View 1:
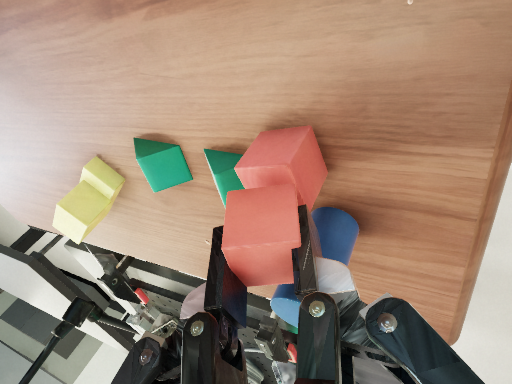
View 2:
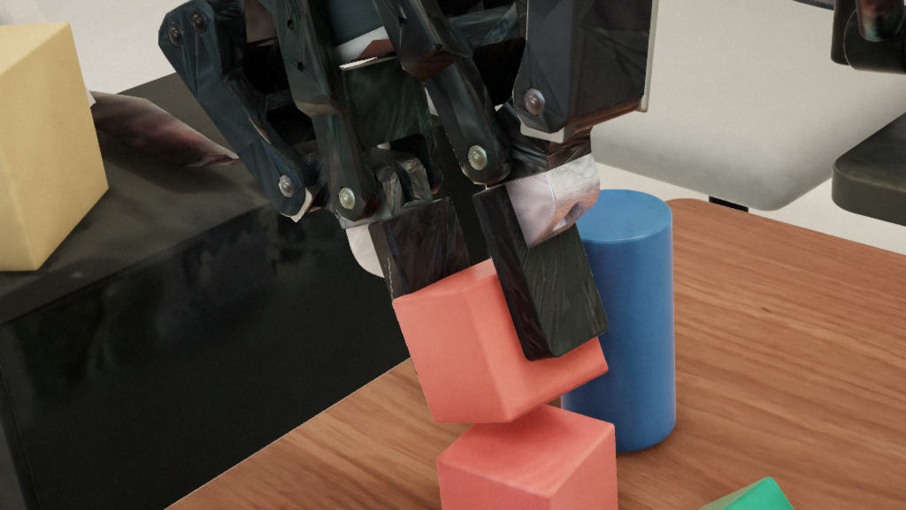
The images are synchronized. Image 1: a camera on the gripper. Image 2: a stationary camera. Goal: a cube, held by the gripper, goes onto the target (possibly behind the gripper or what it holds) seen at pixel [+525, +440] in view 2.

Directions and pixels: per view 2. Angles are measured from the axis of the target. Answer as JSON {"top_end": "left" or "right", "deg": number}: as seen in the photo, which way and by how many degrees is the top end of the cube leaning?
{"top_end": "left", "deg": 14}

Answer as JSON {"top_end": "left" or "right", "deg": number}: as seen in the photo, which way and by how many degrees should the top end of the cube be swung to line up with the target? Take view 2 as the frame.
{"top_end": "right", "deg": 14}

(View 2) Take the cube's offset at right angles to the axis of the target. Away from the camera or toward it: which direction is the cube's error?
Away from the camera.

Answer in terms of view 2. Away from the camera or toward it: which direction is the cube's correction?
Toward the camera.

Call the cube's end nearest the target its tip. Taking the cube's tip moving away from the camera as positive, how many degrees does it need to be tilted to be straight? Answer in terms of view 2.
21°

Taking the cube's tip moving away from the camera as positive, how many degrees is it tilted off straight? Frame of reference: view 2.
-21°

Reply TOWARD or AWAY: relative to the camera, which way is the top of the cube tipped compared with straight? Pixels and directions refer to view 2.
AWAY
